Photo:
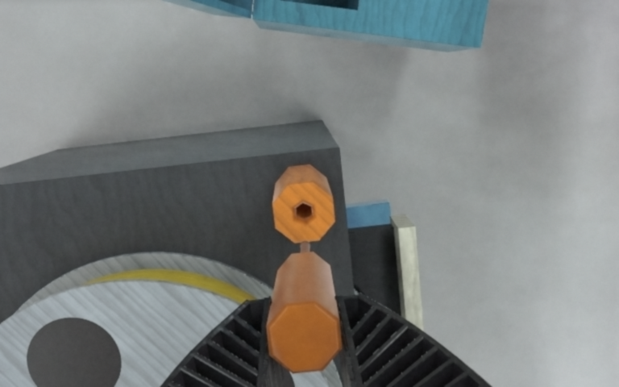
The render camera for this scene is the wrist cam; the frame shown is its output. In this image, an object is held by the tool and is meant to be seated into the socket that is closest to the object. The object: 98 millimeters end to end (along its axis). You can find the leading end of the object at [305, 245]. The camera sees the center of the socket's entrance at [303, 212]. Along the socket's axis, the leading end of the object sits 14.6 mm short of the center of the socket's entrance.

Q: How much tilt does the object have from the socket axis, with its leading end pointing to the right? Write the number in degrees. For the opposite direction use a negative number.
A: 1
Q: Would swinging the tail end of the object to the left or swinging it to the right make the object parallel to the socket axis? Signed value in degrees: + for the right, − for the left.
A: 1
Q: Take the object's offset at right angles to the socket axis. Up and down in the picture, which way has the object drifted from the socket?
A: Down
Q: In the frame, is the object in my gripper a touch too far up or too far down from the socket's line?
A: down
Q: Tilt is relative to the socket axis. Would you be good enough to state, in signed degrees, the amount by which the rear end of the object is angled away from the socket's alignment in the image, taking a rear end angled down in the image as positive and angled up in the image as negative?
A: -5°
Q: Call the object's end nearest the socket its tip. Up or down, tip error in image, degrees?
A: Down 5°
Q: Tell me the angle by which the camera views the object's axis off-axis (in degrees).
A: 10
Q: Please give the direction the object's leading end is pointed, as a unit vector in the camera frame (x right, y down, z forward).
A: [0.00, -0.10, 0.99]
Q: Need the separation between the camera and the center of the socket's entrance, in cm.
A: 23.1 cm
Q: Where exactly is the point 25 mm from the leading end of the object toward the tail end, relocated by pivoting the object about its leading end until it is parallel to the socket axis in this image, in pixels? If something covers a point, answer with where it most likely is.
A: [306, 266]
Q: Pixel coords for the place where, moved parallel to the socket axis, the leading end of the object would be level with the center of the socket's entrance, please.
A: [304, 234]
